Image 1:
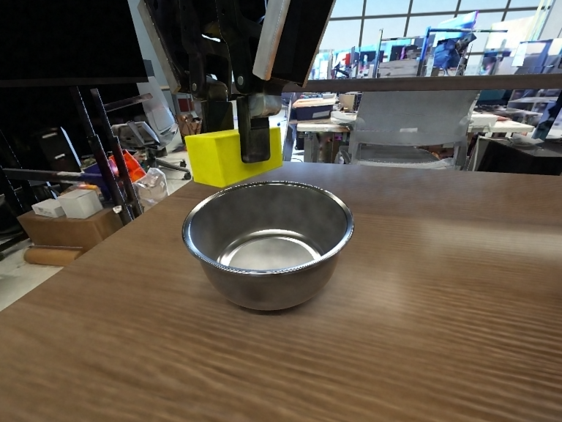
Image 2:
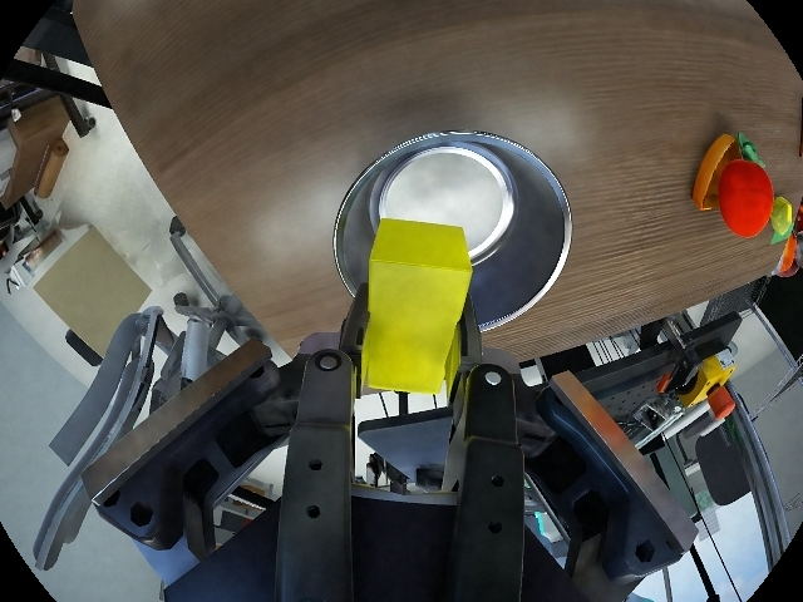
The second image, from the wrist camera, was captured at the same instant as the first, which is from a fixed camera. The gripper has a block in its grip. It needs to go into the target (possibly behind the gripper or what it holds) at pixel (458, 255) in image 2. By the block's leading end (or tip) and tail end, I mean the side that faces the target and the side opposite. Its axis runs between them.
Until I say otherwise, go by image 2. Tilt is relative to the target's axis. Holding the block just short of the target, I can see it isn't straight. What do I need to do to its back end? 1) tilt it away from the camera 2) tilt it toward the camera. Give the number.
1
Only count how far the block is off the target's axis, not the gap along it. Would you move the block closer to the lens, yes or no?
No
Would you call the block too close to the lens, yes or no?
Yes
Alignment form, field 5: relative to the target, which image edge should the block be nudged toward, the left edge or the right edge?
Right edge
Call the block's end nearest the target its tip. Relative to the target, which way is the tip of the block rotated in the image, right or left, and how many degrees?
Right, 4 degrees
